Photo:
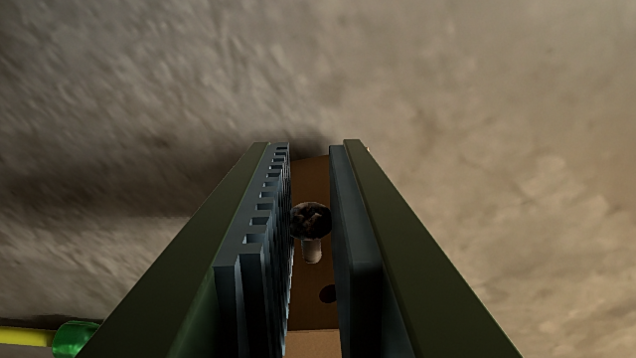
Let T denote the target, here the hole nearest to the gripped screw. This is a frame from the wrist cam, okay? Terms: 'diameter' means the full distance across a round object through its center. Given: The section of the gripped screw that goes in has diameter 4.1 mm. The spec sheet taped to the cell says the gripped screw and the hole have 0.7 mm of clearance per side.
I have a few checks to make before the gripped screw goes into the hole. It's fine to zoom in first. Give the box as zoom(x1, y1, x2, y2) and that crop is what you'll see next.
zoom(220, 198, 380, 358)
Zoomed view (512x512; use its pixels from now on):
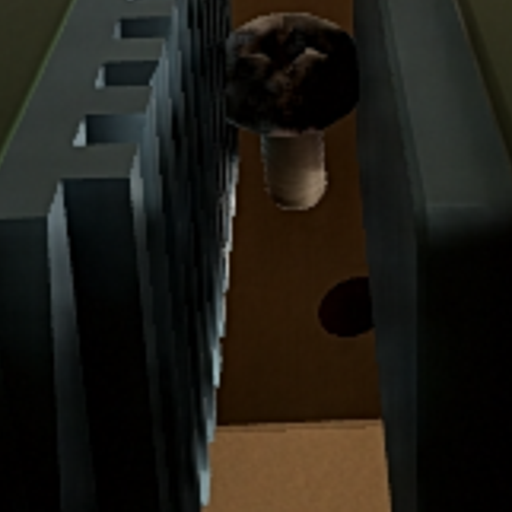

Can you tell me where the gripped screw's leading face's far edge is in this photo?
(287, 168)

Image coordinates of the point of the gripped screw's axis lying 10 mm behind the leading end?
(287, 85)

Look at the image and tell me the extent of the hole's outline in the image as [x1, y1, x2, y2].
[318, 277, 388, 337]

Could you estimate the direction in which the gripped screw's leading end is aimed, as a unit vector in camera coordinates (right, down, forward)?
[0.05, 0.80, 0.60]

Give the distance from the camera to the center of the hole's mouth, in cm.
9.7 cm

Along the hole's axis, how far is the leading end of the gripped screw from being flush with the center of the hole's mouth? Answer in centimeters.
1.53 cm

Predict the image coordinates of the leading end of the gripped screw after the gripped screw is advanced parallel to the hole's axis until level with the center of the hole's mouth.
(358, 330)

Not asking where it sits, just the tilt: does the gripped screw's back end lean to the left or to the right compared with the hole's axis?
right

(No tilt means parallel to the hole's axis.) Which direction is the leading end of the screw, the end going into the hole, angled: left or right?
left

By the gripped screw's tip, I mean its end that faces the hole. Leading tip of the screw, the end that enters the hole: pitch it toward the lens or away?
Toward the lens

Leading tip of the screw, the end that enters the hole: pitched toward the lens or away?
Away

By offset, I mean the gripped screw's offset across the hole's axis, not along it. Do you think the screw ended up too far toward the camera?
Yes

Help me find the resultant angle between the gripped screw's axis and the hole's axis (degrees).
15°
